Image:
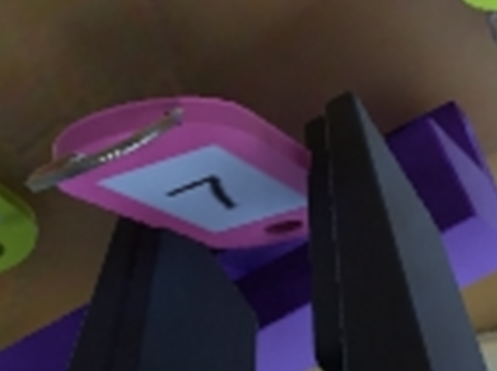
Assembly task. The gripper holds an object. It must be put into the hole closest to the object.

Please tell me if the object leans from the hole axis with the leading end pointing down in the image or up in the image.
down
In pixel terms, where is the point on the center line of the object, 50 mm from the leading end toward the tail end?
(101, 123)
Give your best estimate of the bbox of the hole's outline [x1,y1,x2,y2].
[207, 186, 356, 289]
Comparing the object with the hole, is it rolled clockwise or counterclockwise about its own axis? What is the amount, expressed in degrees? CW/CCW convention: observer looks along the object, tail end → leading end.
clockwise, 12 degrees
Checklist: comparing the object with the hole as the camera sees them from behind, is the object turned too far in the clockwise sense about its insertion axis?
Yes
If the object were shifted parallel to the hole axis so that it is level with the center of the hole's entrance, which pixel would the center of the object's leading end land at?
(316, 232)
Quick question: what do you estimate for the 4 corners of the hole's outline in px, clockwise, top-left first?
(207, 260), (344, 186), (356, 214), (217, 289)
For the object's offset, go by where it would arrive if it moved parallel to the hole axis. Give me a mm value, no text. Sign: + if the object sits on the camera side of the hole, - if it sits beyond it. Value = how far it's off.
5
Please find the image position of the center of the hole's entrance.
(281, 237)
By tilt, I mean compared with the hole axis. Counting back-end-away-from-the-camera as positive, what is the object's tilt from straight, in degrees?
3 degrees
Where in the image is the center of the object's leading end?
(300, 225)
